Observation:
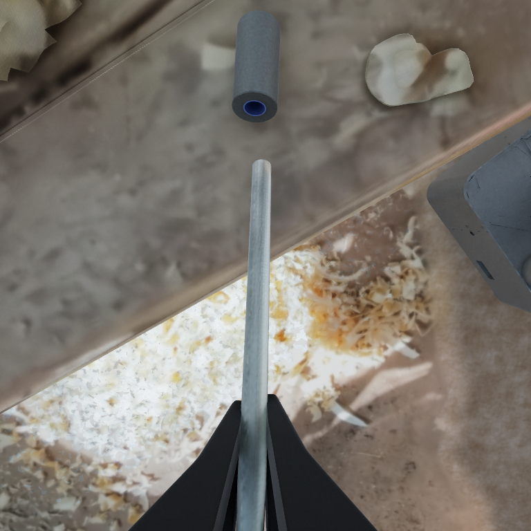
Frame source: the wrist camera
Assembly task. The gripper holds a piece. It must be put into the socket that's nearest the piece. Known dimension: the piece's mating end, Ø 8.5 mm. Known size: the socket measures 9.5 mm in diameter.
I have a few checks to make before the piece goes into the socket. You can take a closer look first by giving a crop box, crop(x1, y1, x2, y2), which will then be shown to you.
crop(150, 70, 350, 270)
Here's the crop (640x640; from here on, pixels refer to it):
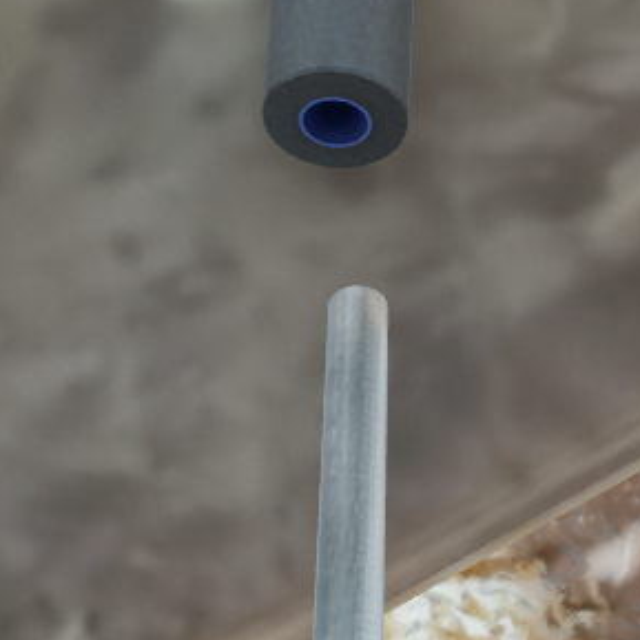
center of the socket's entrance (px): (335, 123)
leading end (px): (358, 303)
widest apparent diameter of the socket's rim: 65 px
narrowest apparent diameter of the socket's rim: 44 px
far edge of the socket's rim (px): (334, 144)
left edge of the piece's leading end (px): (328, 301)
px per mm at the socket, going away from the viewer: 4.6
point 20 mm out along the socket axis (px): (328, 250)
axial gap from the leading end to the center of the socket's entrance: 27.9 mm
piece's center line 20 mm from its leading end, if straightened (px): (351, 439)
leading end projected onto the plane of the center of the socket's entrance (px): (367, 124)
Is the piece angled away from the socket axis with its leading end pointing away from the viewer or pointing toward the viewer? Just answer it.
away
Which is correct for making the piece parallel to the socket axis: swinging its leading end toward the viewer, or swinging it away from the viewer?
toward
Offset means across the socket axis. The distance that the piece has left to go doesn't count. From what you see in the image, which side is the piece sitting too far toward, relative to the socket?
The right
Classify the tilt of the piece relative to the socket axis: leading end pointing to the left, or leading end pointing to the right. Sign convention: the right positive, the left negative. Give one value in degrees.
0
